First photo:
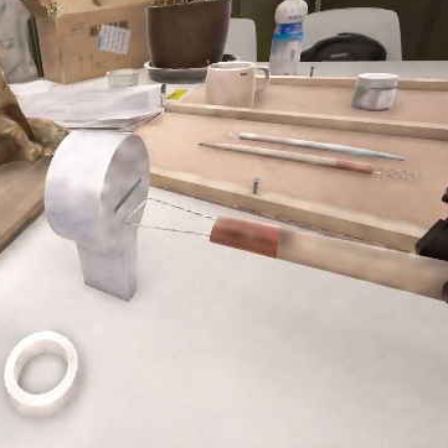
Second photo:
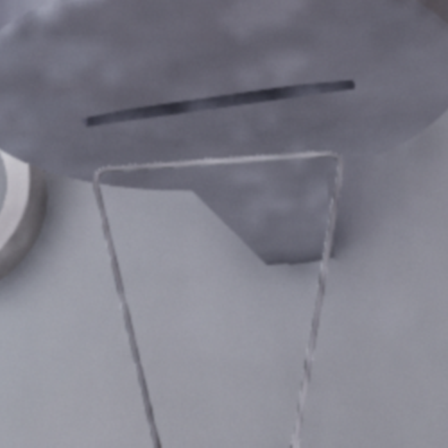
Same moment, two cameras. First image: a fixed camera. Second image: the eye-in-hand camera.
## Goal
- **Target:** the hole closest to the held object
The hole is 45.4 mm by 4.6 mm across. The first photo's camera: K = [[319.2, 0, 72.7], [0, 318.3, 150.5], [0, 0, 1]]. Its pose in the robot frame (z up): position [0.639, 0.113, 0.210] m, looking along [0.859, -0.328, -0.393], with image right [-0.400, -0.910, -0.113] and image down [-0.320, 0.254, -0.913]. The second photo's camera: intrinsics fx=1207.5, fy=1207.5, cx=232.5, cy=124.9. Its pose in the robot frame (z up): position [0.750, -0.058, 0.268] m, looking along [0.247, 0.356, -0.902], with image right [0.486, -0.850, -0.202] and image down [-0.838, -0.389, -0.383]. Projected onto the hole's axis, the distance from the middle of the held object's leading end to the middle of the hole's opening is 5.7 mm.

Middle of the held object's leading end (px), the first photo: (135, 209)
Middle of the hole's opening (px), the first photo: (128, 194)
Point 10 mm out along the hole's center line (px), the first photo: (142, 197)
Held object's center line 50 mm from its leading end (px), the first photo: (215, 228)
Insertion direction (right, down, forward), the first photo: [-0.83, -0.13, 0.54]
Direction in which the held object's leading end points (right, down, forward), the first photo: [-0.83, -0.12, 0.55]
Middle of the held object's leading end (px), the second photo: (217, 157)
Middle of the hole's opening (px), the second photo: (215, 102)
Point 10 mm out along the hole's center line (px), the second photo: (219, 159)
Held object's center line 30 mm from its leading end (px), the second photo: (225, 333)
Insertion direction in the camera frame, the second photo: [-0.06, -0.91, 0.40]
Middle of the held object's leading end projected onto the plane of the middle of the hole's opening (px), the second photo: (215, 126)
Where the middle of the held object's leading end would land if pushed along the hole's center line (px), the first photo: (128, 207)
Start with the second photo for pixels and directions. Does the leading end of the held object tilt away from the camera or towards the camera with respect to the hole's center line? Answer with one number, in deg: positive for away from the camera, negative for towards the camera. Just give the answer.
1
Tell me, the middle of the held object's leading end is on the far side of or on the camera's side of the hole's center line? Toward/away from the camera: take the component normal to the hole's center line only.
Far side
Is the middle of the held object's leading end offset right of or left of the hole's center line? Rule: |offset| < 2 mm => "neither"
neither
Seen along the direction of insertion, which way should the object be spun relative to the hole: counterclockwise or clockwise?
It should be spun counterclockwise.
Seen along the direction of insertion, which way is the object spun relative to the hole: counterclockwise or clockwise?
It's spun clockwise.
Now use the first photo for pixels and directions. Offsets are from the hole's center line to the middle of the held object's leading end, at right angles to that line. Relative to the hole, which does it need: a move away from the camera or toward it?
toward
